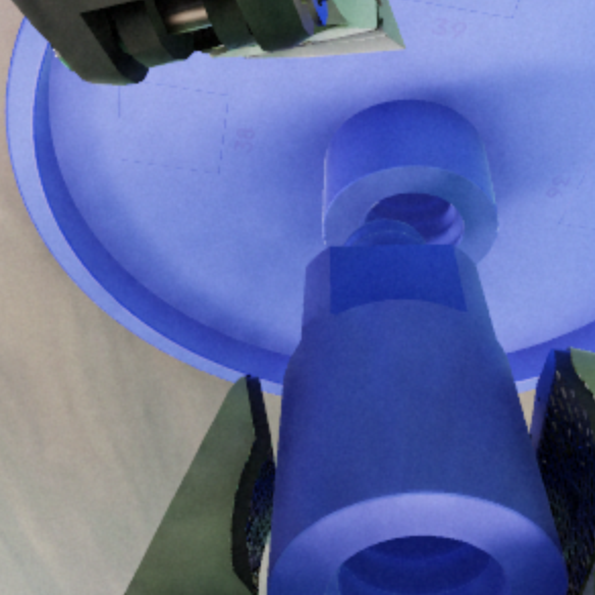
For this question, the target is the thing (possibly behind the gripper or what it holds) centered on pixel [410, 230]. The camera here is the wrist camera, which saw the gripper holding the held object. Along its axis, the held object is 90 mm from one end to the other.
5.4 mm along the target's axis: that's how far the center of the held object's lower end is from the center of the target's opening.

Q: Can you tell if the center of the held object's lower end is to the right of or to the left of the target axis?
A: left
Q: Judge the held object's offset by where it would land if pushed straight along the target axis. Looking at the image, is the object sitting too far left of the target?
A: Yes
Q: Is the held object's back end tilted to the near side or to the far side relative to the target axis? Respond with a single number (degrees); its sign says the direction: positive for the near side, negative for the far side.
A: 14
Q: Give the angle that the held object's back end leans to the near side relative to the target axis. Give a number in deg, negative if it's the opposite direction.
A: 14
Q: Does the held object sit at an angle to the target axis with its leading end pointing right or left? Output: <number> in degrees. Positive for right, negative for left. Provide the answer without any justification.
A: -2
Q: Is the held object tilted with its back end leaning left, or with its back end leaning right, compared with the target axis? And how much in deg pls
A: right, 2 degrees
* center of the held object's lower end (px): (383, 247)
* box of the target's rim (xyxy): [358, 192, 463, 265]
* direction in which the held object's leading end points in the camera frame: [-0.02, -0.45, 0.89]
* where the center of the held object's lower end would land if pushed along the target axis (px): (382, 231)
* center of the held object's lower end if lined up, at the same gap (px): (412, 246)
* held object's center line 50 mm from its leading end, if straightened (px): (391, 437)
